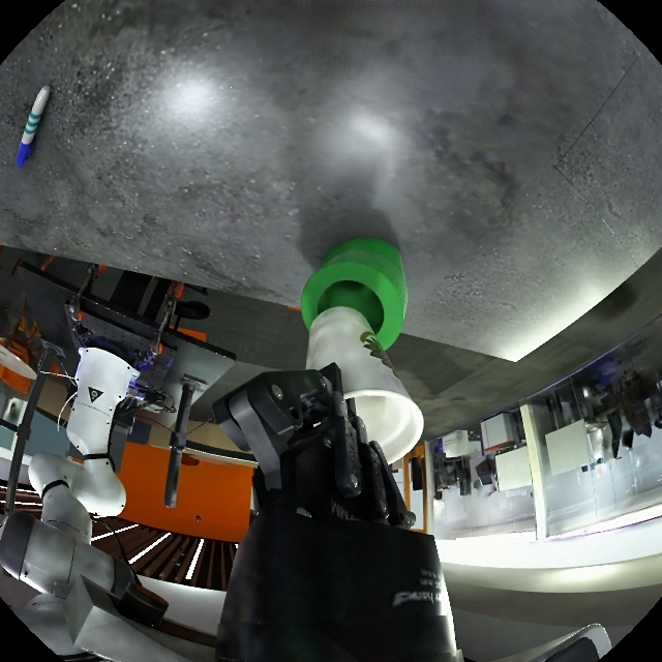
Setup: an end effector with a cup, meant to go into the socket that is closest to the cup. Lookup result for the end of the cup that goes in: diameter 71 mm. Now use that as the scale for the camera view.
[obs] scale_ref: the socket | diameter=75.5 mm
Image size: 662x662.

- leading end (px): (339, 332)
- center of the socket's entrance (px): (349, 313)
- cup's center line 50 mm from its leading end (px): (345, 359)
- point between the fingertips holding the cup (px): (330, 380)
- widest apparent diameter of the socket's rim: 69 px
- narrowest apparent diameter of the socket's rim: 60 px
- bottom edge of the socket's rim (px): (348, 343)
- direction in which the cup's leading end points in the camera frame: [-0.08, -0.50, 0.86]
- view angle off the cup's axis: 31°
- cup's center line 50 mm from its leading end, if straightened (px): (324, 356)
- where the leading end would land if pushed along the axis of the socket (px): (342, 327)

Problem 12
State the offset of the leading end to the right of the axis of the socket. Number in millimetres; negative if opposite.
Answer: -8

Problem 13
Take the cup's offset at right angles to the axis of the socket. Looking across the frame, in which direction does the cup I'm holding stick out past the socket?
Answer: To the left.

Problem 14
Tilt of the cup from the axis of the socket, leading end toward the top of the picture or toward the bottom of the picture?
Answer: up

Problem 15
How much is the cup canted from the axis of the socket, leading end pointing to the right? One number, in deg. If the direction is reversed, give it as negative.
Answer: -22

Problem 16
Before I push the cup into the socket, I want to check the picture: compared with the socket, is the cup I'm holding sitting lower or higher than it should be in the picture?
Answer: lower

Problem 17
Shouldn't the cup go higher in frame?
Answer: Yes
